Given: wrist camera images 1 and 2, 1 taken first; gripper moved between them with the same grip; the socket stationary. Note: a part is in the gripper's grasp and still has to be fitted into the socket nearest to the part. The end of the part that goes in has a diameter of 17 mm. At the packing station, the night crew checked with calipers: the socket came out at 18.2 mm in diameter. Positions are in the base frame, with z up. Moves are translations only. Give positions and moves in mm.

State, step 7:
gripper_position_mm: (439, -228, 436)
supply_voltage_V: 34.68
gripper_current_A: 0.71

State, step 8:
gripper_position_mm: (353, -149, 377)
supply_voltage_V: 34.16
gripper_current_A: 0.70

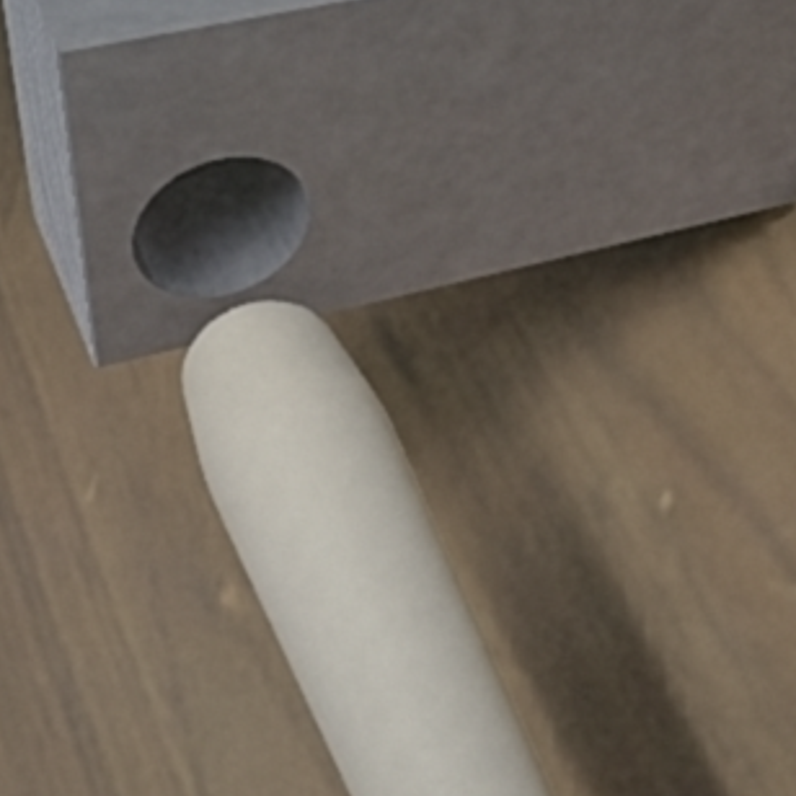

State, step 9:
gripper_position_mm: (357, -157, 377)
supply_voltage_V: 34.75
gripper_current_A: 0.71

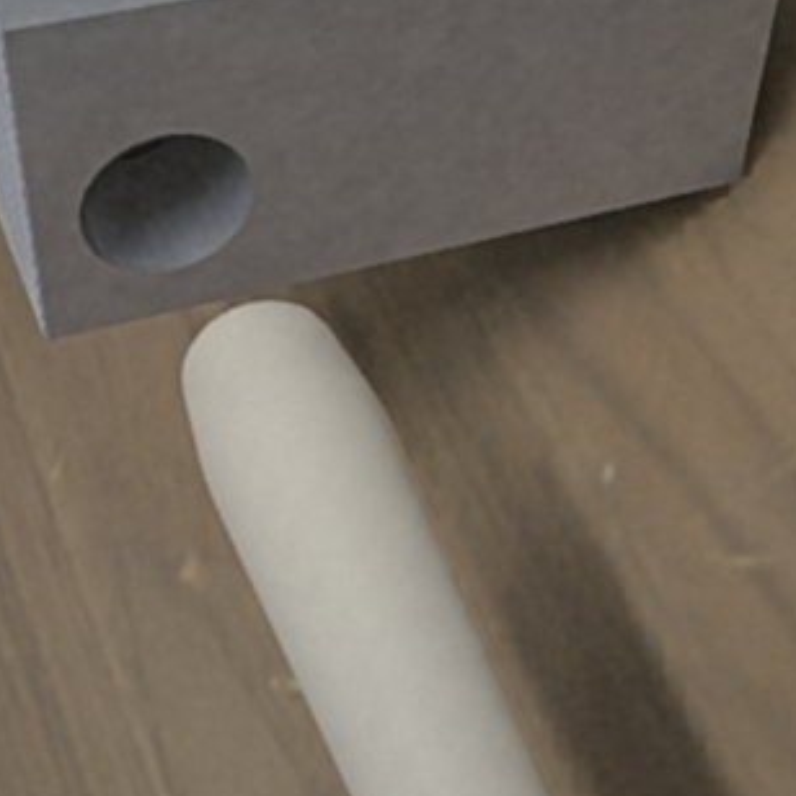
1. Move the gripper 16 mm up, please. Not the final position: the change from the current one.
(0, 0, 16)
